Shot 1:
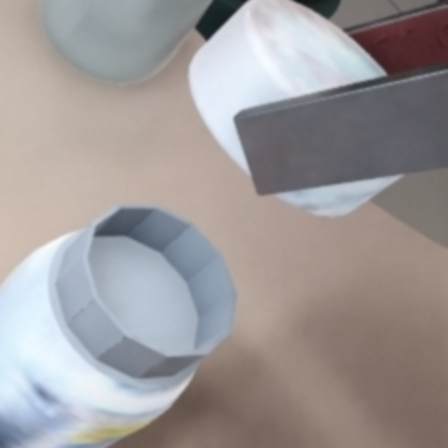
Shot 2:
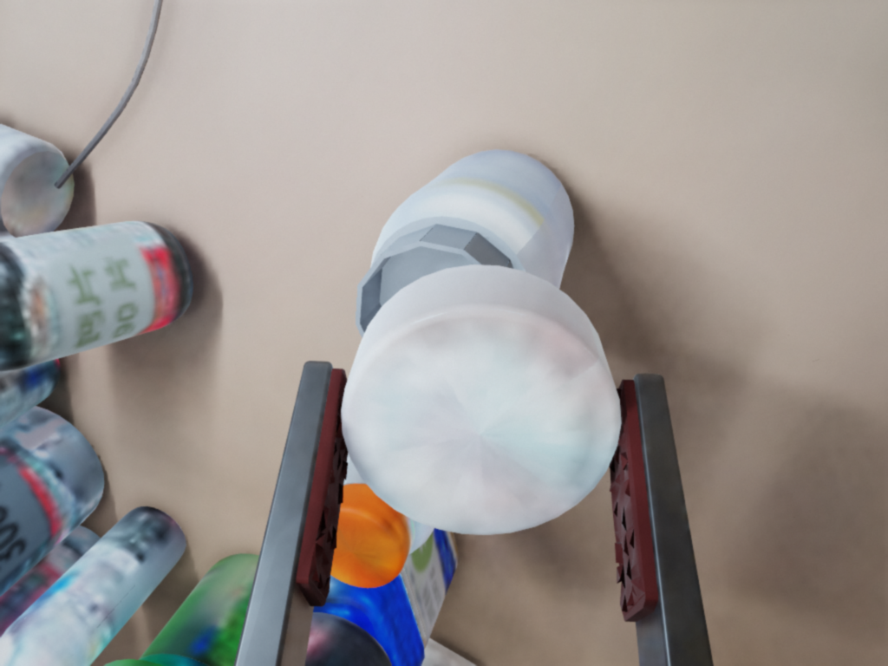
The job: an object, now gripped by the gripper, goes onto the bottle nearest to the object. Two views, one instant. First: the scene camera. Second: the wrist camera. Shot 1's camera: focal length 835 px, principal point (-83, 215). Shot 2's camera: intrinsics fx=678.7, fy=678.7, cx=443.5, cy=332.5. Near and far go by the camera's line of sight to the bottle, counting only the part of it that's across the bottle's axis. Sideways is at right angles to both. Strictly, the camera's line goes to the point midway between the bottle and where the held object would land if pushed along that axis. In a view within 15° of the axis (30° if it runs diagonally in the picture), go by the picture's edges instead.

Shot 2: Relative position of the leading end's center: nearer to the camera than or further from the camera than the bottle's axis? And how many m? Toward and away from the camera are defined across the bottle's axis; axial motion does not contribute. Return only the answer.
0.0164 m nearer
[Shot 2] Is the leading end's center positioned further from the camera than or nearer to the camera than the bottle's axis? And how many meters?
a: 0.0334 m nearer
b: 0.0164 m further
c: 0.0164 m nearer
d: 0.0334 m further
c
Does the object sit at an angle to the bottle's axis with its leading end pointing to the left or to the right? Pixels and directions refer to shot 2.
left
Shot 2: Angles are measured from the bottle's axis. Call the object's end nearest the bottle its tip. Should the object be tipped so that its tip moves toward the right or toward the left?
Its tip should move toward the right.
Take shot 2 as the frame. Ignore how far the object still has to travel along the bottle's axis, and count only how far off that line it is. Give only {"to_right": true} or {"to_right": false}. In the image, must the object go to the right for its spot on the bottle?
{"to_right": false}
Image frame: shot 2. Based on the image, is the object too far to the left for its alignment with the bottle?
No
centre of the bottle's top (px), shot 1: (161, 276)
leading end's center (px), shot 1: (271, 130)
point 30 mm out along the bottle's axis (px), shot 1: (229, 219)
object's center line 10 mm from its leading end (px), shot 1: (304, 102)
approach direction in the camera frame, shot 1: [-0.29, 0.50, 0.82]
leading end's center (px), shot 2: (479, 377)
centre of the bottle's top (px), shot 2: (432, 322)
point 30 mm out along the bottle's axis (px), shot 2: (396, 373)
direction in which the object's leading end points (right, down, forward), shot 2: [0.05, -0.47, 0.88]
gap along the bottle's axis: 0.0400 m
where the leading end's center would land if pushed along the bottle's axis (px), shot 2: (512, 305)
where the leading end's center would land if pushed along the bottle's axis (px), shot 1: (180, 214)
